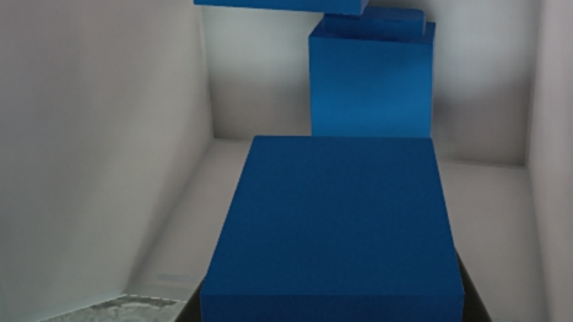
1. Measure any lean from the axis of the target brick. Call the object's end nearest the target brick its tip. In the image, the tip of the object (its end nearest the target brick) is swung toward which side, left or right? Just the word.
left
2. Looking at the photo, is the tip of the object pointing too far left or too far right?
It's pointing too far left.
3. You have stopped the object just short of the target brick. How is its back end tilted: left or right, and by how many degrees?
Right, 11°
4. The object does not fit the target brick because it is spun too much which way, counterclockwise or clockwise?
clockwise
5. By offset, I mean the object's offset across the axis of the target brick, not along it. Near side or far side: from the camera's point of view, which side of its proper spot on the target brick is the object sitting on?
Far side
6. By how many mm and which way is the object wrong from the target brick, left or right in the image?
2.3 mm right
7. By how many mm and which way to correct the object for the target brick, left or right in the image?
2.3 mm left
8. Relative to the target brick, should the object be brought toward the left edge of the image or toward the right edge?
It should be brought toward the left edge.
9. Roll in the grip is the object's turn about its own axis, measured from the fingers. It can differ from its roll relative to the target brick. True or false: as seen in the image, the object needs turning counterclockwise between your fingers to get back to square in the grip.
True
